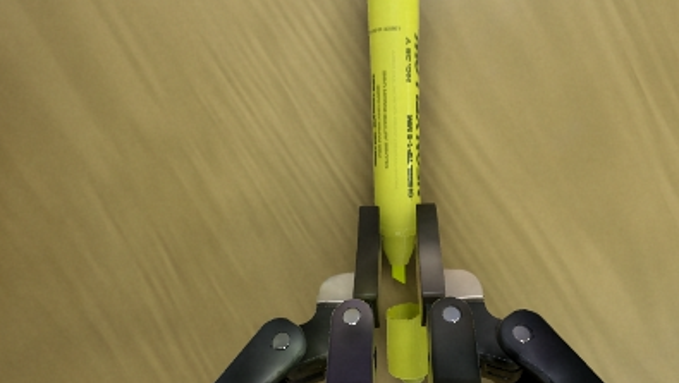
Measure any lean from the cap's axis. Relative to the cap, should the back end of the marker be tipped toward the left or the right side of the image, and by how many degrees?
Toward the left side, 6 degrees
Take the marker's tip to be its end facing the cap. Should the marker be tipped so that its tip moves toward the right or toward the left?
Its tip should move toward the right.
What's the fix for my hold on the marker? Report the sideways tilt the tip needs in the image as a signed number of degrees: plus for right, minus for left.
6°
